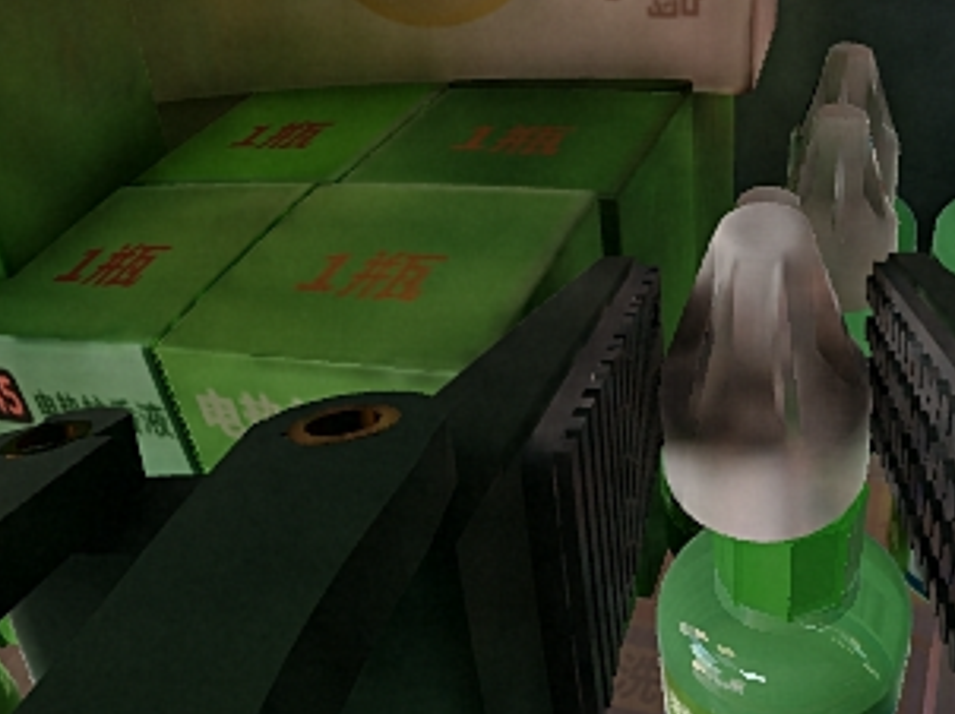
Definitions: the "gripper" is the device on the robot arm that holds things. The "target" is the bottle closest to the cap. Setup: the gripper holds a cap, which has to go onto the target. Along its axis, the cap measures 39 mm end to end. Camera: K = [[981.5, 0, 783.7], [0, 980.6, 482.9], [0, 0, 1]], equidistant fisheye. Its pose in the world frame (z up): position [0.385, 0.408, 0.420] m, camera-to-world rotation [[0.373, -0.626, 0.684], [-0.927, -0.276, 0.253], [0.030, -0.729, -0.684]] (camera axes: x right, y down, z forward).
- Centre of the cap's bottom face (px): [766, 458]
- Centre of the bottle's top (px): [791, 486]
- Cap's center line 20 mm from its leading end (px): [765, 353]
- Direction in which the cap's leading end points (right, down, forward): [-0.01, 0.60, 0.80]
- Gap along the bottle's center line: 5.2 mm
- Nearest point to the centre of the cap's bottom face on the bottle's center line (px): [792, 458]
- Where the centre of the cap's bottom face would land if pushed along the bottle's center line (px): [765, 486]
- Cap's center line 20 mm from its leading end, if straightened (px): [769, 334]

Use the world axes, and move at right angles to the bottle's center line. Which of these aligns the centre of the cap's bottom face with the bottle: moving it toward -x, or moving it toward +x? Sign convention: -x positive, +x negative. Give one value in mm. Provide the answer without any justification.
-1.5

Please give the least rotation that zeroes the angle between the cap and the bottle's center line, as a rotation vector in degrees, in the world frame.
[-3, 10, 0]

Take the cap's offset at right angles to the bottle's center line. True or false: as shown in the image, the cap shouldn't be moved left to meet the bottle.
True

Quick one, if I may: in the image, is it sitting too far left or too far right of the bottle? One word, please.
left

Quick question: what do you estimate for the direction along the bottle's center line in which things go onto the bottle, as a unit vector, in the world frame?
[0.00, 0.00, -1.00]

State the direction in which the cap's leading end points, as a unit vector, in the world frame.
[0.17, 0.05, -0.98]

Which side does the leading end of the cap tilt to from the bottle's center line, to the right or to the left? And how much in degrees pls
0.9° right

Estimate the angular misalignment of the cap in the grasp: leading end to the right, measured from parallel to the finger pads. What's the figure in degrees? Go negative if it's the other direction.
0.2

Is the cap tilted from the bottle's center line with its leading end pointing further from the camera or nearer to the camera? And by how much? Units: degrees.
10.2° further

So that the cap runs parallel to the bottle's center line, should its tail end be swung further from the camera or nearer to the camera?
Further
